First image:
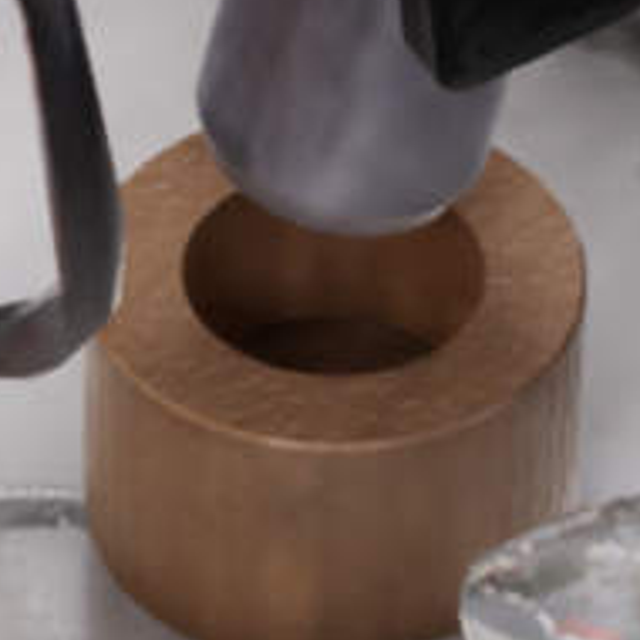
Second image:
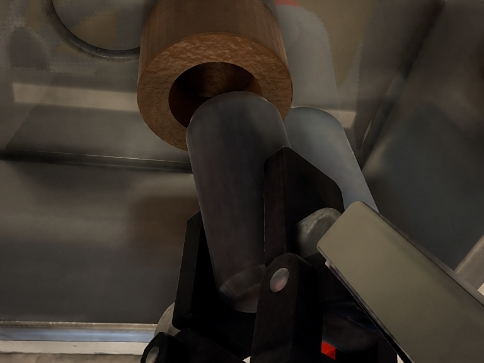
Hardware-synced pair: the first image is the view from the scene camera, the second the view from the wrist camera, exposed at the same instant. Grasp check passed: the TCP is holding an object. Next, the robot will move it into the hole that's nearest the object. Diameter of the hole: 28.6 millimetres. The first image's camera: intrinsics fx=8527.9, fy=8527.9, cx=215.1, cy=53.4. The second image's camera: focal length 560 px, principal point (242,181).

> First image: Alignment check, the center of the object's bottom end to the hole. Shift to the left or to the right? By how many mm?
0.5 mm right

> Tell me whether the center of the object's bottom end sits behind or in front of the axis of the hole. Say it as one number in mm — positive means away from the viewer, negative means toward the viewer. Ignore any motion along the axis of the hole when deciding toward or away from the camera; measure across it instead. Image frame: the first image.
4.3

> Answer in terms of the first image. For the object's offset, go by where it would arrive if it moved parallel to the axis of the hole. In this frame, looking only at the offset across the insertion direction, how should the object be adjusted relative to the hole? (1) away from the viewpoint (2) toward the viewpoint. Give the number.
2

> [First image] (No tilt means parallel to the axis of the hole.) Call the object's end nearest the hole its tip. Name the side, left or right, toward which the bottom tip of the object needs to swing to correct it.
right

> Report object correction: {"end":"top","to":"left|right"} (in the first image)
{"end":"top","to":"left"}

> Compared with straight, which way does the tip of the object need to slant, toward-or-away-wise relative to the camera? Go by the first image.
Away from the camera

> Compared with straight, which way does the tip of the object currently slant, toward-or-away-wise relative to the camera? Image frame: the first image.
Toward the camera
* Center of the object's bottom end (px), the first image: (331,154)
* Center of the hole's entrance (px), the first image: (334,270)
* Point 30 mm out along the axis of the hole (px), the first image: (337,28)
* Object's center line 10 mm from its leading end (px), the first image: (356,71)
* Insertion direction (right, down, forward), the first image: [0.00, 0.75, 0.66]
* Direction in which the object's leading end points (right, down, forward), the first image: [-0.22, 0.78, 0.59]
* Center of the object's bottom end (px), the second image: (230,118)
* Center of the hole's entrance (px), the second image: (215,100)
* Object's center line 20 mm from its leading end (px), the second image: (246,176)
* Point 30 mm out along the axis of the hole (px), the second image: (220,172)
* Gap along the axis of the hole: 10.6 mm
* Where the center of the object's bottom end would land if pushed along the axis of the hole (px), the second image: (228,95)
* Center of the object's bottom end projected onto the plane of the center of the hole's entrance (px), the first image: (329,239)

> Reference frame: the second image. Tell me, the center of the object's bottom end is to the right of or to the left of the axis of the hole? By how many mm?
4.0 mm right
